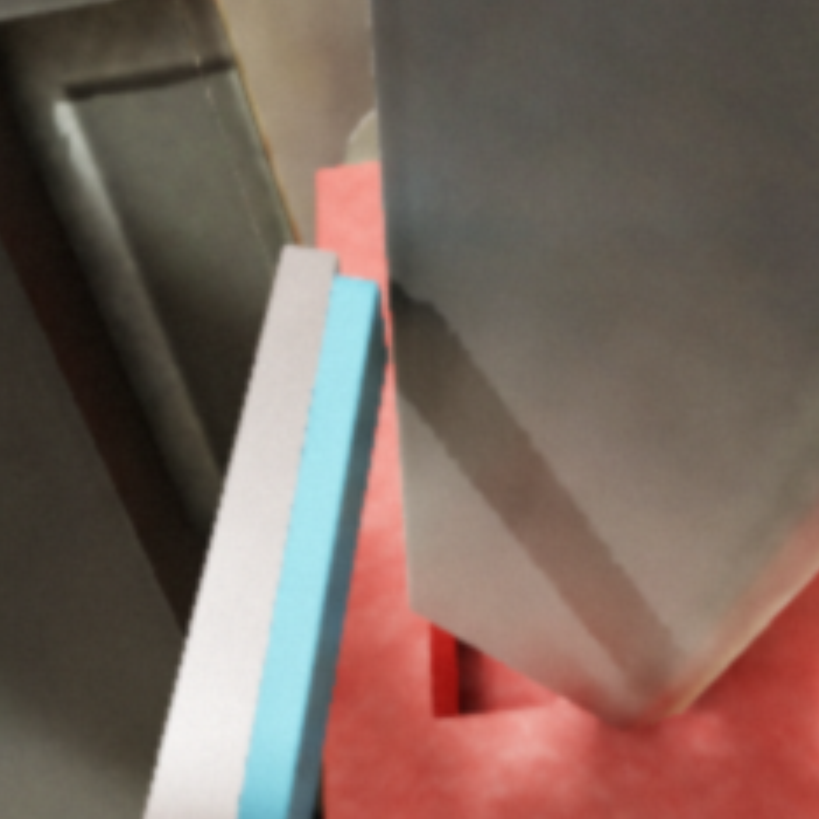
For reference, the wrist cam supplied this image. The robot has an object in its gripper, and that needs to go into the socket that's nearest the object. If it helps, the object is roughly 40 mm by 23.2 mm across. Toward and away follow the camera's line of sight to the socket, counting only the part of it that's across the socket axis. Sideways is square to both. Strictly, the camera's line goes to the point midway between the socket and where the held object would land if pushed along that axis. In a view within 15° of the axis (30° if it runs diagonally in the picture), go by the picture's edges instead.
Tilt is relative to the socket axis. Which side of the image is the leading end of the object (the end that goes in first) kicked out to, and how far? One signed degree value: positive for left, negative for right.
10°

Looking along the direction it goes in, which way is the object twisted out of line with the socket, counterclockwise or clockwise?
It's twisted 34° clockwise out of line.

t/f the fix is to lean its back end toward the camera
false

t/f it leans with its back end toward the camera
true

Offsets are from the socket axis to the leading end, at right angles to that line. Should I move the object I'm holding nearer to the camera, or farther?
I should move it farther.

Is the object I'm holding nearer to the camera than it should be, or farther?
It's nearer than it should be.

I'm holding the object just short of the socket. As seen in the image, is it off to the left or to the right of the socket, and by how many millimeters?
To the right, 1.7 mm

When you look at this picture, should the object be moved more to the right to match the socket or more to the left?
left

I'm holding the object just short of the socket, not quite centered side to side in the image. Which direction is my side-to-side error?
Rightward.
